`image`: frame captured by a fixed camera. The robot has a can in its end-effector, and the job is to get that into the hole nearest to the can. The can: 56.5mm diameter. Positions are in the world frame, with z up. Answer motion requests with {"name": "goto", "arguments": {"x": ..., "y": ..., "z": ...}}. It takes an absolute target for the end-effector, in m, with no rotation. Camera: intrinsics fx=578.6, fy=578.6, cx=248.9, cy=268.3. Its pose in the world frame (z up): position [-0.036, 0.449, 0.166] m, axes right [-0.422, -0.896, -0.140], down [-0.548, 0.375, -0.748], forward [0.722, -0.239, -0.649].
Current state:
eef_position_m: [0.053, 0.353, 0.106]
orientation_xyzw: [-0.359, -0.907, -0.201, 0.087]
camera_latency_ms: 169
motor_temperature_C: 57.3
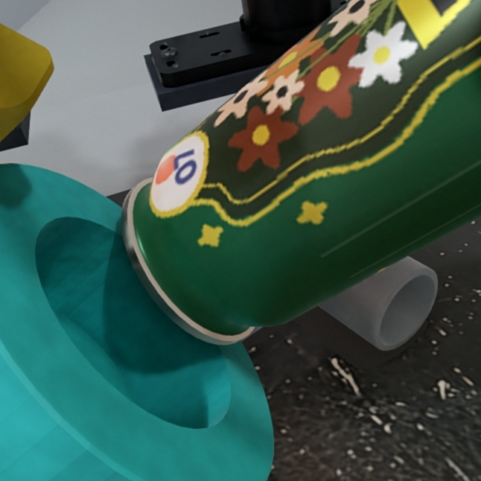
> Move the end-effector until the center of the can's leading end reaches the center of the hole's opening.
{"name": "goto", "arguments": {"x": 0.028, "y": 0.373, "z": 0.117}}

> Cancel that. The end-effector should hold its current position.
{"name": "goto", "arguments": {"x": 0.053, "y": 0.353, "z": 0.106}}
